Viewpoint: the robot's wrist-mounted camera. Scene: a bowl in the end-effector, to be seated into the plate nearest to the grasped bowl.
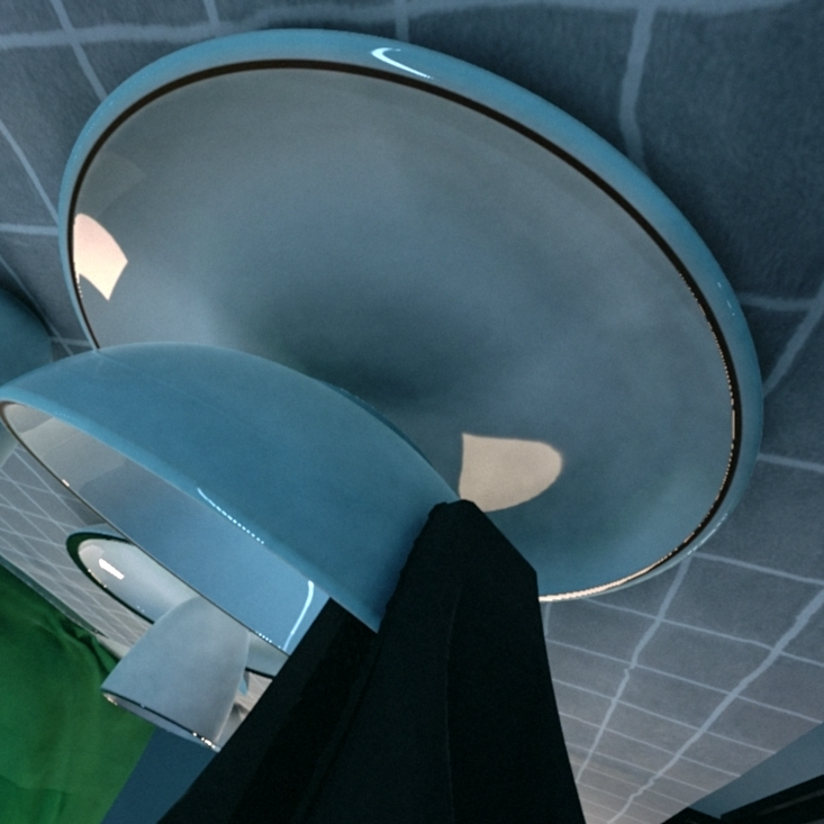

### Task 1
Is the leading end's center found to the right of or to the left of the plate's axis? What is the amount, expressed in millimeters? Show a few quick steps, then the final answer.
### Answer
Leading end at (350, 452), plate at (364, 428)
Gap along the axis ≈ 9.2 mm
Pushed straight in, it lands at (363, 427)
Its miss has a component of 0.7 px to the left
Scale that way ≈ 3.69 px/mm
Offset = 0.7 / 3.69 = 0.2 mm
Answer: Left, 0.2 mm
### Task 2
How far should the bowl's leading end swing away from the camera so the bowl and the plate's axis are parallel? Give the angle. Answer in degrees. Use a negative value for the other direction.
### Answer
+9
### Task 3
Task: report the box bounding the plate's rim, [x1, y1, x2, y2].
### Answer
[77, 77, 727, 593]
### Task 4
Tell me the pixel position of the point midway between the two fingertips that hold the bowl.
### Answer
(450, 550)
